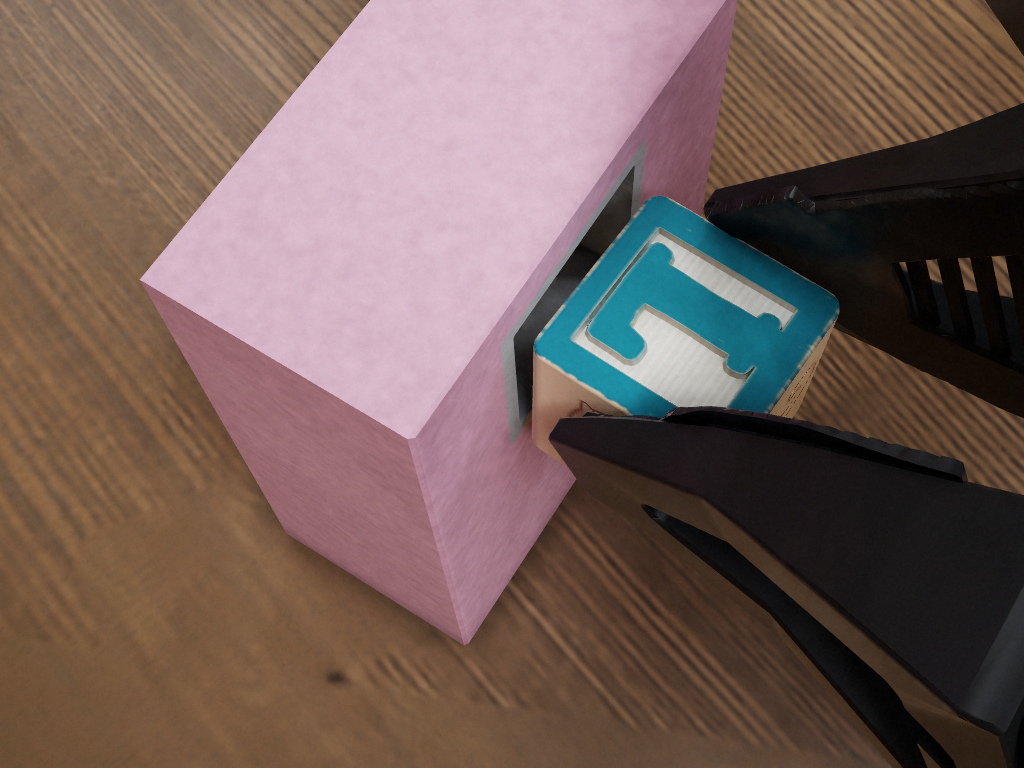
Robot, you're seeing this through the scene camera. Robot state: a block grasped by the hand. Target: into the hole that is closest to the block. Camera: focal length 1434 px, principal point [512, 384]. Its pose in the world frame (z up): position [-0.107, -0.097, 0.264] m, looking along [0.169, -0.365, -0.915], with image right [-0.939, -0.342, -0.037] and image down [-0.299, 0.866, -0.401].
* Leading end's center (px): [586, 319]
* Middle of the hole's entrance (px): [575, 300]
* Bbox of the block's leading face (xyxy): [525, 188, 653, 438]
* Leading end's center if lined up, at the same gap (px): [596, 312]
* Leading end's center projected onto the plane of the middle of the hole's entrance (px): [565, 307]

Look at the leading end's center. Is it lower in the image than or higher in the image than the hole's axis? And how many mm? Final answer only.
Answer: Lower, 1.5 mm

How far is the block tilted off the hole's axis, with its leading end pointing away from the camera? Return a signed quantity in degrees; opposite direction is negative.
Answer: 1

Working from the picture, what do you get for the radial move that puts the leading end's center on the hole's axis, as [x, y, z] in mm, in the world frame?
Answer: [-0.6, -2.5, -2.2]

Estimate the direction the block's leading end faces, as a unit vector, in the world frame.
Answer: [0.96, -0.27, 0.01]

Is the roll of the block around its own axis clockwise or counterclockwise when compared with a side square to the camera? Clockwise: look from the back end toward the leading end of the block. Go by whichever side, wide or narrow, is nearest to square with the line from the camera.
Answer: Clockwise

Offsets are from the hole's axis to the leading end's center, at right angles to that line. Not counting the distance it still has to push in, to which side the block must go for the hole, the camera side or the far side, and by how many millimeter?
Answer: To the far side, 3.0 mm.

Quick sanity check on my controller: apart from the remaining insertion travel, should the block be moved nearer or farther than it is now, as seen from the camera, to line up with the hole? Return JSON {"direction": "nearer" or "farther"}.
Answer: {"direction": "farther"}

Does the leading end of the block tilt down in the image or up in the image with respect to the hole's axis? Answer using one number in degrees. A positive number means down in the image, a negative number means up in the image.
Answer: -3

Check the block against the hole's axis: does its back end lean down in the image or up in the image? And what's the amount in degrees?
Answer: Down, 3 deg

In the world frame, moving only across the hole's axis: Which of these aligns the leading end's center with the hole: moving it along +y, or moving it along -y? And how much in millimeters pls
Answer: -y, 2.5 mm

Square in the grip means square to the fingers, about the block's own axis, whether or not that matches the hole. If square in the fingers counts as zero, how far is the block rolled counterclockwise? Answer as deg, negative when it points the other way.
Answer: -2

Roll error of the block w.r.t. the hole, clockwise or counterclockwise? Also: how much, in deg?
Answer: Clockwise, 2 deg

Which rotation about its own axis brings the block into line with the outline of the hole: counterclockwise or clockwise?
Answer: Counterclockwise

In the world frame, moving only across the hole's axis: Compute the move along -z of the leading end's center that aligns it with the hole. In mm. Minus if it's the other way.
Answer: 2.2
